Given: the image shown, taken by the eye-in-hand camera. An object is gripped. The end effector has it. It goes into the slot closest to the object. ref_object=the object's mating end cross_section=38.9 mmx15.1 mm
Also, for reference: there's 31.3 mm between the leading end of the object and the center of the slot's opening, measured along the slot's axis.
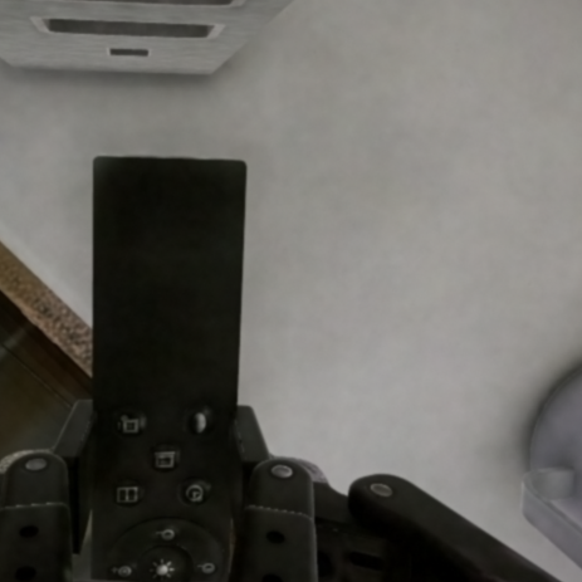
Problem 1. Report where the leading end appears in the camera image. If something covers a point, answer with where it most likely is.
(169,156)
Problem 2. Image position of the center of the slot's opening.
(129,29)
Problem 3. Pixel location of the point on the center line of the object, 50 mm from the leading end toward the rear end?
(164,338)
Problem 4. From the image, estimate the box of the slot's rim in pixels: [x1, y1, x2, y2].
[40, 17, 215, 38]
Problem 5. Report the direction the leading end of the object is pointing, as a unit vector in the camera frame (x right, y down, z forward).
[0.03, -0.99, -0.14]
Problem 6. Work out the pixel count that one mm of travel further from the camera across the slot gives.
0.9
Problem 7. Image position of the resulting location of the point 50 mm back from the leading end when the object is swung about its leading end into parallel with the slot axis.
(167,341)
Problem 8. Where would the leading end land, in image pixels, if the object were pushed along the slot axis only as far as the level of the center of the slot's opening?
(171,34)
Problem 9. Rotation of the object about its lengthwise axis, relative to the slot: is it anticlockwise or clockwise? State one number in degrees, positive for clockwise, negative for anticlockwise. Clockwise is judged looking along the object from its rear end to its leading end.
-1
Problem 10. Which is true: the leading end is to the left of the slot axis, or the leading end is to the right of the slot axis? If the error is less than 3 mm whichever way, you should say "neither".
Right
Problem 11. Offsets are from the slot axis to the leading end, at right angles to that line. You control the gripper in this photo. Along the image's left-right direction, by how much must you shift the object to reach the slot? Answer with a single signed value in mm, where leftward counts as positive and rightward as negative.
+11 mm
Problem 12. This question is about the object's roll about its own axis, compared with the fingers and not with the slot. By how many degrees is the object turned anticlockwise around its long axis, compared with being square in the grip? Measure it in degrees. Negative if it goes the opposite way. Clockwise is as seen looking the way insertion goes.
-5
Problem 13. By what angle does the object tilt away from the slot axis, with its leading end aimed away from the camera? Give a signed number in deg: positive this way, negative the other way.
-2
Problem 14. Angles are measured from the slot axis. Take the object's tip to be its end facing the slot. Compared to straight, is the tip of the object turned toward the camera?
Yes
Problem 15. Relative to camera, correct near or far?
Near
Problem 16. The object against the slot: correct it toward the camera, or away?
toward the camera
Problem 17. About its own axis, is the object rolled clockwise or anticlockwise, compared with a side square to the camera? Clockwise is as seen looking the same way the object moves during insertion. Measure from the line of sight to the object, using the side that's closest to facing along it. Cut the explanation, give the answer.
Clockwise
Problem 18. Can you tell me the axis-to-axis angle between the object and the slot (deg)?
2°
